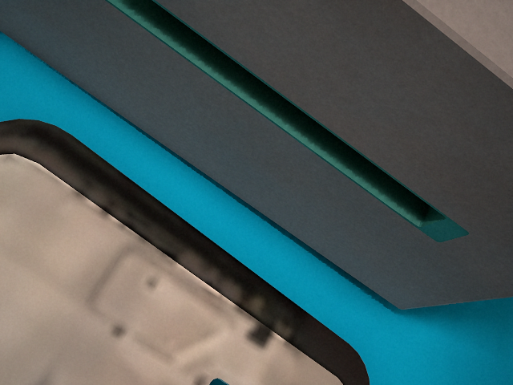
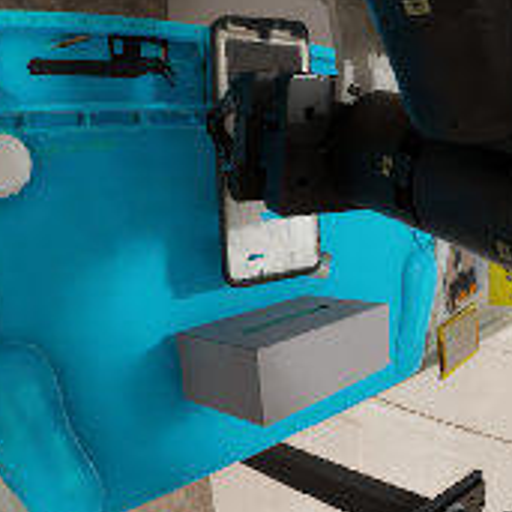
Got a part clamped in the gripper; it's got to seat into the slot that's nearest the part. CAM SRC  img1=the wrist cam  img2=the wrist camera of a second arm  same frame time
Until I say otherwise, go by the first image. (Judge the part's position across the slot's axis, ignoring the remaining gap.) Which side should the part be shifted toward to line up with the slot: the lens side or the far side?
the lens side
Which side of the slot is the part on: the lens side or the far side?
the far side
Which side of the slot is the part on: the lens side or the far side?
the far side
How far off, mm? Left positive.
-6.4 mm
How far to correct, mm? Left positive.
6.4 mm
